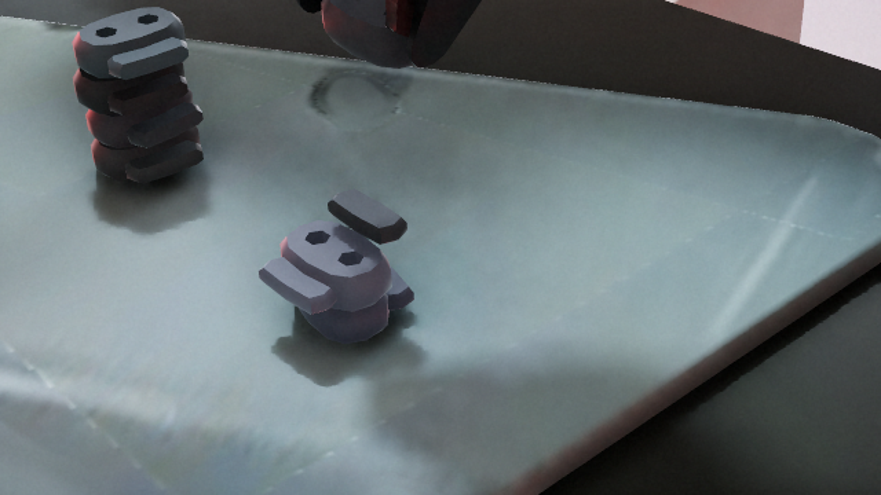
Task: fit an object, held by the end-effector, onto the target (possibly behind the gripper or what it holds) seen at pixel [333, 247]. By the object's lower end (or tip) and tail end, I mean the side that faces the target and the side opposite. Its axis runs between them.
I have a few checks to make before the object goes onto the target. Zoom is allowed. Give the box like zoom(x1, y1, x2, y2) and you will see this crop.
zoom(220, 0, 610, 390)
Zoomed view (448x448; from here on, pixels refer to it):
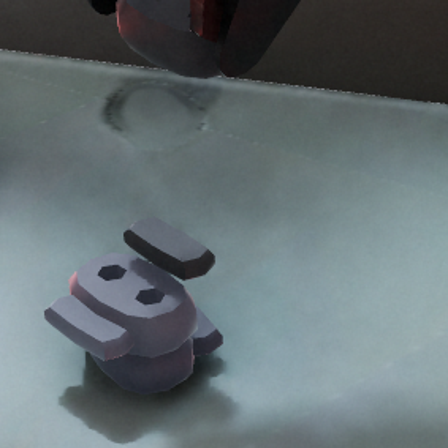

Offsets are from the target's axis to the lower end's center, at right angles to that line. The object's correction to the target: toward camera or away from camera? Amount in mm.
Toward camera, 8 mm.

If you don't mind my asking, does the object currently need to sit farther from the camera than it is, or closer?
closer

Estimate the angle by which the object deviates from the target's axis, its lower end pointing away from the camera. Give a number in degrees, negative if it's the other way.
1

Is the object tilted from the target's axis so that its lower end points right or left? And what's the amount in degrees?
0°
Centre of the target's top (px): [130, 284]
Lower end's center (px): [185, 49]
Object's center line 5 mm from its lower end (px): [183, 17]
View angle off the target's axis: 56°
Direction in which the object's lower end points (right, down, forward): [0.03, 0.81, 0.58]
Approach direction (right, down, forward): [0.03, 0.82, 0.57]
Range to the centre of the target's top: 28.6 cm
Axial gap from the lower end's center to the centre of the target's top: 35 mm
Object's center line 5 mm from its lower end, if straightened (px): [183, 17]
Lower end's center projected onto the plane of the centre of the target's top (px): [197, 251]
